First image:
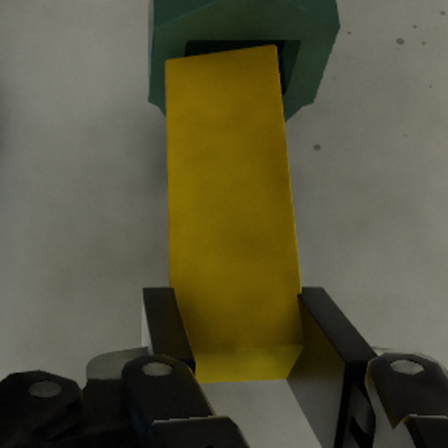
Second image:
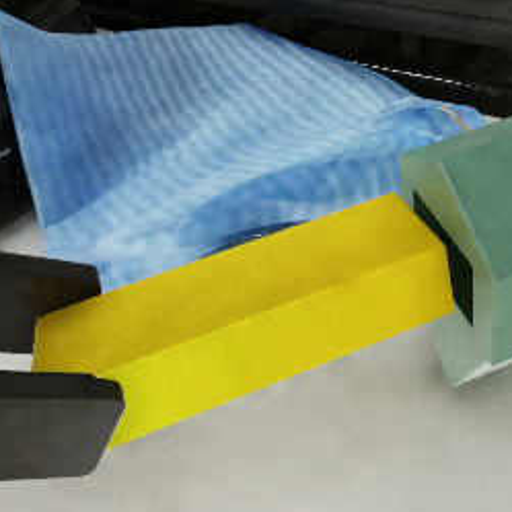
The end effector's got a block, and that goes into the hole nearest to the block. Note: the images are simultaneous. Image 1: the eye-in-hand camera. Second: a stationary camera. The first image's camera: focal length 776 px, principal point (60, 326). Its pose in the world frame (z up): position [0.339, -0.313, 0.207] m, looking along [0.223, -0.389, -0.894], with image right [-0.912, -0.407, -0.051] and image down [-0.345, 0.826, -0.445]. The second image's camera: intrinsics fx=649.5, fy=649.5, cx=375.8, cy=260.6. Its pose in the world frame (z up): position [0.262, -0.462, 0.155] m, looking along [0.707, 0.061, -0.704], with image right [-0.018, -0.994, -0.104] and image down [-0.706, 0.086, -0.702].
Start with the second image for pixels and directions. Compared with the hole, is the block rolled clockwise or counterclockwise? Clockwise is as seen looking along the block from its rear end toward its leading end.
Counterclockwise
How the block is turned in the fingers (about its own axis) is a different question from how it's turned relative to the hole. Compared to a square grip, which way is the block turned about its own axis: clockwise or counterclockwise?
Counterclockwise
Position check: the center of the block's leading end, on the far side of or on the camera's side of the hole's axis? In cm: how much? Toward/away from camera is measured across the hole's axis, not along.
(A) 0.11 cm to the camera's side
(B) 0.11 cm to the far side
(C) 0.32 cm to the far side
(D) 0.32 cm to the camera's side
C
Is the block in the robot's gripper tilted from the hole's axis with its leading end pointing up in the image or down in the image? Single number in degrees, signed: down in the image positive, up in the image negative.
-0.2
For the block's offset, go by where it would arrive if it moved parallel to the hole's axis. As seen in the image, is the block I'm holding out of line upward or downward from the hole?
upward
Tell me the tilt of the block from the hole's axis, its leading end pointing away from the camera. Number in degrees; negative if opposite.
0.0
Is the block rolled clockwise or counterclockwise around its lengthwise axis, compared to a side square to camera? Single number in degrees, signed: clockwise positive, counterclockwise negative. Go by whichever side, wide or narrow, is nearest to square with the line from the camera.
35.7
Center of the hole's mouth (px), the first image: (238, 68)
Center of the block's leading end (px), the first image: (221, 76)
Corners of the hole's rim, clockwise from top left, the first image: (186, 40), (302, 39), (285, 94), (179, 94)
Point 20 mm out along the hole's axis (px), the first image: (242, 127)
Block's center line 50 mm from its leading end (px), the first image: (231, 237)
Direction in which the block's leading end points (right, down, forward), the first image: [0.05, -0.90, 0.44]
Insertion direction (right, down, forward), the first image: [0.05, -0.90, 0.44]
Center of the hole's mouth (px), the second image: (442, 256)
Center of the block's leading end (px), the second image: (424, 248)
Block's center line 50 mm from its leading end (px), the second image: (210, 328)
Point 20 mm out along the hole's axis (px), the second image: (358, 287)
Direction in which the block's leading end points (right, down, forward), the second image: [0.92, -0.34, 0.20]
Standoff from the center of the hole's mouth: 0.23 cm
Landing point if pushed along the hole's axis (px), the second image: (433, 245)
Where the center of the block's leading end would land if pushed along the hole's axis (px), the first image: (221, 69)
